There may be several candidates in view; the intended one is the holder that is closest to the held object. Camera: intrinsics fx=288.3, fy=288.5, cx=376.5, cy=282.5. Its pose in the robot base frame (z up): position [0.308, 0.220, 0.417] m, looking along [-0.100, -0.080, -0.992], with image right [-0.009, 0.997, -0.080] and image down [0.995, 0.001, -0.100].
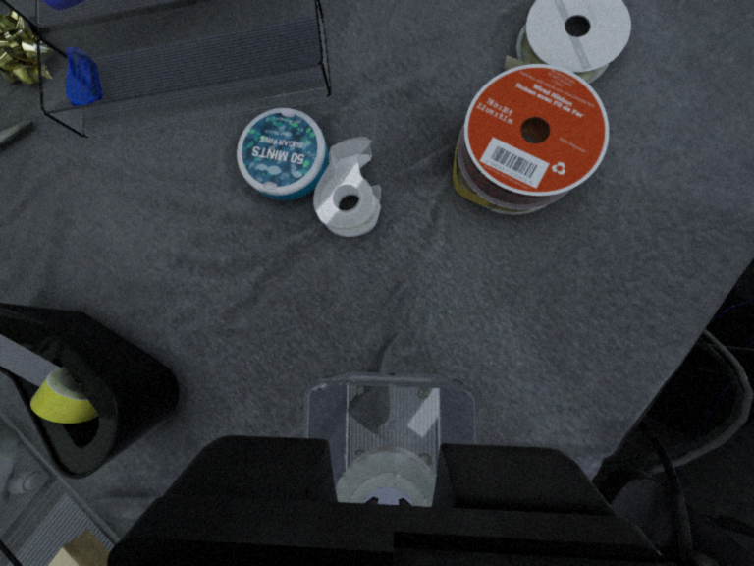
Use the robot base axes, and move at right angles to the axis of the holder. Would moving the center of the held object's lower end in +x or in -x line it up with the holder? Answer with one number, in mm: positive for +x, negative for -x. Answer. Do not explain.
-4.3
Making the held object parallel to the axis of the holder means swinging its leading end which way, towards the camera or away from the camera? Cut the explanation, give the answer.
Towards
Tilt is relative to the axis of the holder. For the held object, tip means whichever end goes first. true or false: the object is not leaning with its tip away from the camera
false
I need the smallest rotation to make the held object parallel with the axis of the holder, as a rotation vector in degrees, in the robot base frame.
[0, 16, 0]
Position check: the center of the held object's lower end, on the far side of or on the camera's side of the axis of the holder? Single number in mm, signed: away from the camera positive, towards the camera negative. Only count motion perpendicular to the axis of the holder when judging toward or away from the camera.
4.2
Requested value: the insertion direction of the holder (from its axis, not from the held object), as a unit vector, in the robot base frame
[0.00, 0.00, -1.00]
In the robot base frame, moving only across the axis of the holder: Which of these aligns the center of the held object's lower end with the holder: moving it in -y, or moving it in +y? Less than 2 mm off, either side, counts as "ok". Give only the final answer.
ok
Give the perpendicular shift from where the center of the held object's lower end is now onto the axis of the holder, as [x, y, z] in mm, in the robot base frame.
[-4.3, -1.1, 0.0]
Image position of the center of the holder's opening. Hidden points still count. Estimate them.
(389, 475)
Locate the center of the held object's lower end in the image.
(389, 508)
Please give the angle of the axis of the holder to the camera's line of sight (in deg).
28°
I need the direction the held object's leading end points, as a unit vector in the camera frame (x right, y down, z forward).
[0.08, 0.37, 0.92]
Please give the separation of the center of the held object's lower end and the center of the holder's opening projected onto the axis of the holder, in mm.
20.8 mm
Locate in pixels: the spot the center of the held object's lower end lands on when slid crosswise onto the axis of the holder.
(387, 499)
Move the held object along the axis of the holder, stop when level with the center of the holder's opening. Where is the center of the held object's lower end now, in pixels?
(391, 483)
